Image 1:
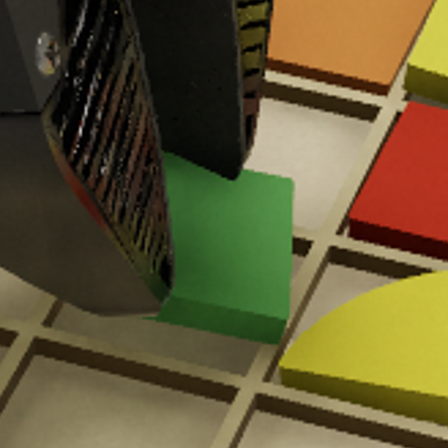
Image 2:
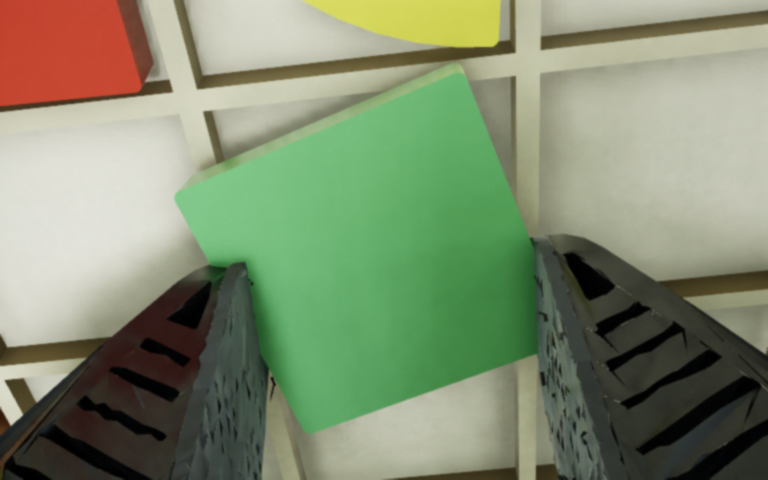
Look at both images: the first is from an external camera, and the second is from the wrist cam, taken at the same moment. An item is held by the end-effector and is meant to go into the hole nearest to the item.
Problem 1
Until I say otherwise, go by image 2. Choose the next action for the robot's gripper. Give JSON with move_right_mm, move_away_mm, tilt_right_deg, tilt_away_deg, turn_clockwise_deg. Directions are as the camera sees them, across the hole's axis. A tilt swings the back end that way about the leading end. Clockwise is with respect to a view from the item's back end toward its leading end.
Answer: {"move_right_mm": -0.2, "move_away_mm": 0.6, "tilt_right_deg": 3, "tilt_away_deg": 13, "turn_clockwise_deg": 17}

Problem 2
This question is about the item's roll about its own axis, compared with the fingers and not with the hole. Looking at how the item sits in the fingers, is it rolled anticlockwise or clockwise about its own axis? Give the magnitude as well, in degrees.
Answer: anticlockwise, 18°

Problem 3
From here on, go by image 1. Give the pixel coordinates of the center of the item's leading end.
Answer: [183, 253]

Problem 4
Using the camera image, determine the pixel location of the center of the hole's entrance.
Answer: [179, 282]

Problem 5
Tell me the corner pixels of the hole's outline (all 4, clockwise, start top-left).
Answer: [116, 193], [316, 241], [246, 377], [38, 326]

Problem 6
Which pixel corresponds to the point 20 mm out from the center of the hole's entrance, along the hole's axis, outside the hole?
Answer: [181, 163]

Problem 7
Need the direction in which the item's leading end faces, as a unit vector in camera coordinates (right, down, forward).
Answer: [-0.23, 0.70, 0.67]

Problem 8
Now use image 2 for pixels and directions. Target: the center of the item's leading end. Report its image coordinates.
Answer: [378, 249]

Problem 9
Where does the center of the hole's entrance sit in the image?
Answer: [375, 222]

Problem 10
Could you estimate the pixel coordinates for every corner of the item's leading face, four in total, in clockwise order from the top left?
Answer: [186, 177], [459, 60], [560, 316], [312, 406]

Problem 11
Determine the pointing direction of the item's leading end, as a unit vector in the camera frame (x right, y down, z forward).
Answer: [0.02, -0.37, 0.93]

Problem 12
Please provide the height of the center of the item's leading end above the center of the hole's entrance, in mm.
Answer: 5.4 mm

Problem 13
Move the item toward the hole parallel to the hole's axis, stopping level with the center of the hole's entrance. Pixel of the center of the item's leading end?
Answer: [377, 217]

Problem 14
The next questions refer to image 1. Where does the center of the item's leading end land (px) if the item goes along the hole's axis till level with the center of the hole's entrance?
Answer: [182, 285]
